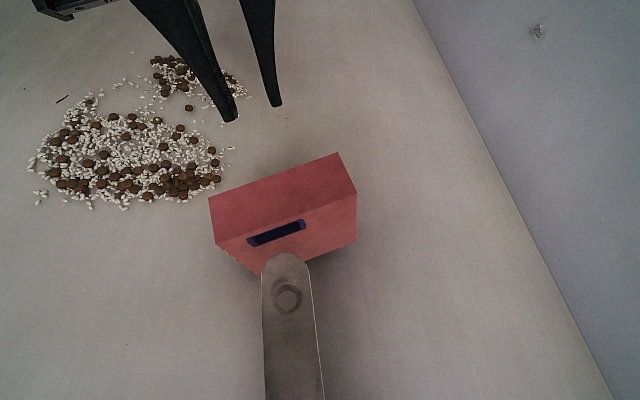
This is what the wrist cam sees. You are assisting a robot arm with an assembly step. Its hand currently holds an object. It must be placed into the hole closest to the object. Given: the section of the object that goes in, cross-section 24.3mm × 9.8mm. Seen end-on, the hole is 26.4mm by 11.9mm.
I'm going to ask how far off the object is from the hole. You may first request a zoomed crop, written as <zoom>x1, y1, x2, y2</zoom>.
<zoom>140, 150, 390, 400</zoom>
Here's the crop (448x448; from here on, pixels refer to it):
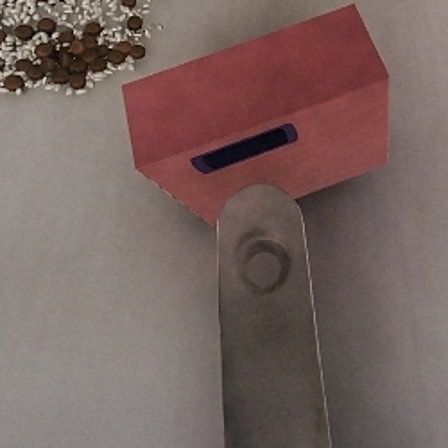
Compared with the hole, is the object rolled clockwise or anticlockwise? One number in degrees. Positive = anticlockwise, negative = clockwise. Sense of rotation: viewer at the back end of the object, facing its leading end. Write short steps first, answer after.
Across its leading end, its midline runs from (237, 189) to (277, 185)
Matched to the hole, that would run from (238, 190) to (276, 183)
So it's rolled about 11° clockwise
Answer: -11
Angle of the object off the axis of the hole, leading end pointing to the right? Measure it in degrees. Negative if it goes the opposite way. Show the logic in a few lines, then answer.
Leading end at (257, 187)
50 mm back along its center line: (273, 380)
If it were straight, that would be at (310, 370)
The difference has a component of 39.0 px to the left
At about 4.16 px/mm, that's 39.0 / 4.16 = 9.4 mm
Its back end leans asin(9.4 / 50) = 11° that way, so its leading end points to the right
Answer: 11
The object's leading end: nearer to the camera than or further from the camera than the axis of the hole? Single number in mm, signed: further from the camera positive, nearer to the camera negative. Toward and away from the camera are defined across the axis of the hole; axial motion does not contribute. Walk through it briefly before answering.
Leading end at (257, 187), hole at (246, 149)
Gap along the axis ≈ 12.9 mm
Pushed straight in, it lands at (246, 149)
Its miss has a component of 0.2 px nearer to the camera
Scale that way ≈ 1.36 px/mm
Offset = 0.2 / 1.36 = 0.1 mm
Answer: -0.1
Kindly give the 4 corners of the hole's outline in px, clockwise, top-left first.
(199, 157), (283, 127), (289, 141), (211, 170)
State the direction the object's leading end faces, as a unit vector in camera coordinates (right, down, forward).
[-0.14, -0.84, 0.52]
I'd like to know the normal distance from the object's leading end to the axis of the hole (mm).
0.1
